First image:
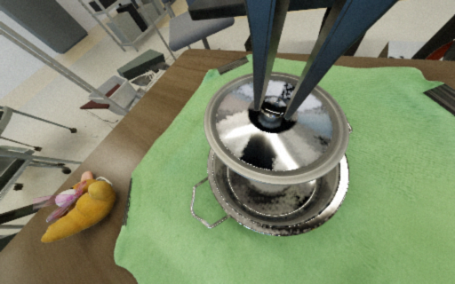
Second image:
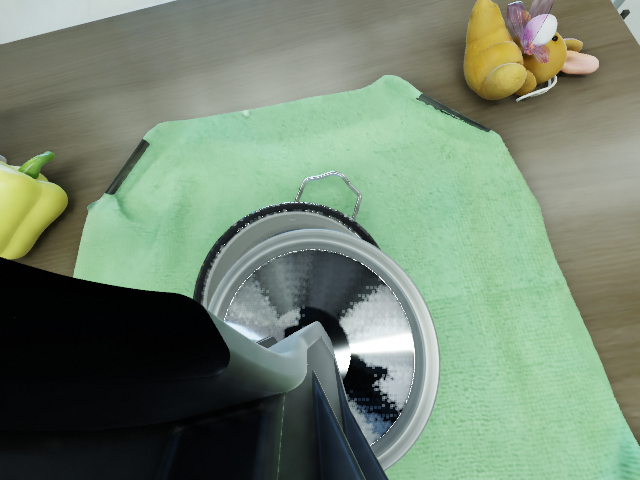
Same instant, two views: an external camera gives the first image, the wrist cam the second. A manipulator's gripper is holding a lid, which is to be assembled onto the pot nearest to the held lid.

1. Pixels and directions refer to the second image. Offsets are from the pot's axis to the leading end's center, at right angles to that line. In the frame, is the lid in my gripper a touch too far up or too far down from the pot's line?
down
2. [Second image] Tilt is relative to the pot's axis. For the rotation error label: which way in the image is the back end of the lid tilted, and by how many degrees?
Left, 7.9°
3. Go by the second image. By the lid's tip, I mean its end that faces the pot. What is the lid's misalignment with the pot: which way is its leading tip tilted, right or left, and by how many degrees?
Right, 7.9 degrees
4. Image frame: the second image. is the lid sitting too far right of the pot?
yes
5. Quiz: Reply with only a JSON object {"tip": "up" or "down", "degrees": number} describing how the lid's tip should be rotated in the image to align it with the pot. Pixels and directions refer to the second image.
{"tip": "down", "degrees": 7.5}
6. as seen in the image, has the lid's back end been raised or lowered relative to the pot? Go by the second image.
it's been lowered.
